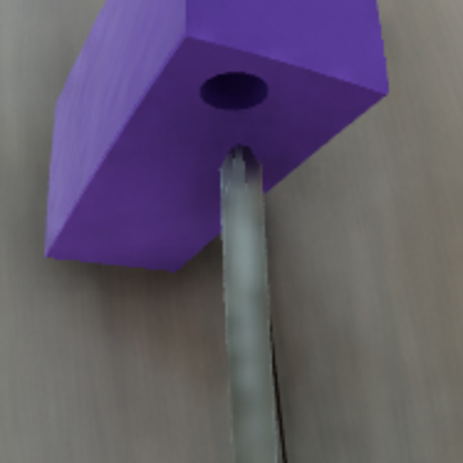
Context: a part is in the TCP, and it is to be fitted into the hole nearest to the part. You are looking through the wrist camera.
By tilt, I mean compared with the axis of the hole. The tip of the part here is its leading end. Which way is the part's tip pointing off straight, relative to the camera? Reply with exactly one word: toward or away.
toward
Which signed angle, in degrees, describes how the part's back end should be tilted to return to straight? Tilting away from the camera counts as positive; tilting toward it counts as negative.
-4°
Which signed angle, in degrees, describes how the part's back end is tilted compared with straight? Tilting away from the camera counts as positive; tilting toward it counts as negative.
+4°
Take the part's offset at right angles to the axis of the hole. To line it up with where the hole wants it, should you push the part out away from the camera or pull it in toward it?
Pull in
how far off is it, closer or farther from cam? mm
farther, 7.2 mm
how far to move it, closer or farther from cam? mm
closer, 7.2 mm
